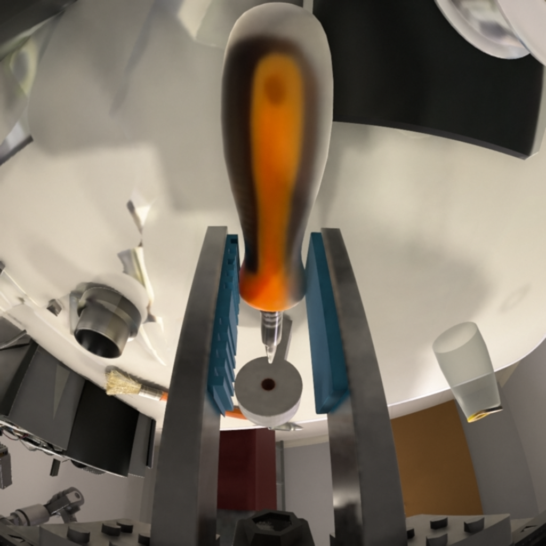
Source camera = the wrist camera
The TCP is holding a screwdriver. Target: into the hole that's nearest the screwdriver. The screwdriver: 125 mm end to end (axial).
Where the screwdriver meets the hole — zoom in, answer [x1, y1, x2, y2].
[220, 340, 340, 460]
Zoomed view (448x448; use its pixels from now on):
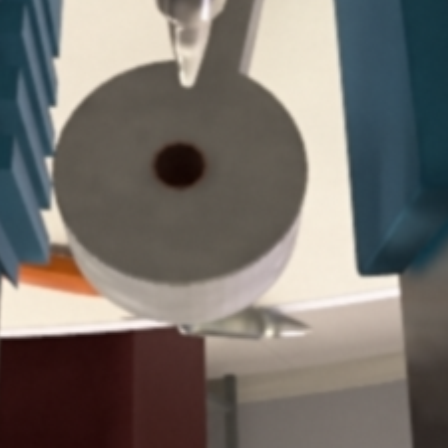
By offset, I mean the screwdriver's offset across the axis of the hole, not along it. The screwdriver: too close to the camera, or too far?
Too close
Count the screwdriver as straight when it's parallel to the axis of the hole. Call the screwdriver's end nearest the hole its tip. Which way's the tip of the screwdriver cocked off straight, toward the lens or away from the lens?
Toward
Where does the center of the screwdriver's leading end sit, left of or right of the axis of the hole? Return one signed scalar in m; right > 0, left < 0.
0.0016
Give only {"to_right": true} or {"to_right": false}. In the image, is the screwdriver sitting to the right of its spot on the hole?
{"to_right": true}
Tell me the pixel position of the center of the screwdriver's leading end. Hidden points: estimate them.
(187, 80)
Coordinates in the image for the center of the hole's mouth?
(179, 165)
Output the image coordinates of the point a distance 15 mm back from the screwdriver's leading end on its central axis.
(189, 6)
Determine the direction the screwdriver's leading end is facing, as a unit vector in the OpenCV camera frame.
[-0.02, 0.77, 0.64]
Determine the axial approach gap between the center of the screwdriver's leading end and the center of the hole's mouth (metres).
0.0350 m
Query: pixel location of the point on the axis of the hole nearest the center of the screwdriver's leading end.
(172, 44)
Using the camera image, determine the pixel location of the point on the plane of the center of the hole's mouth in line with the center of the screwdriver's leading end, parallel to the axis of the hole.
(192, 197)
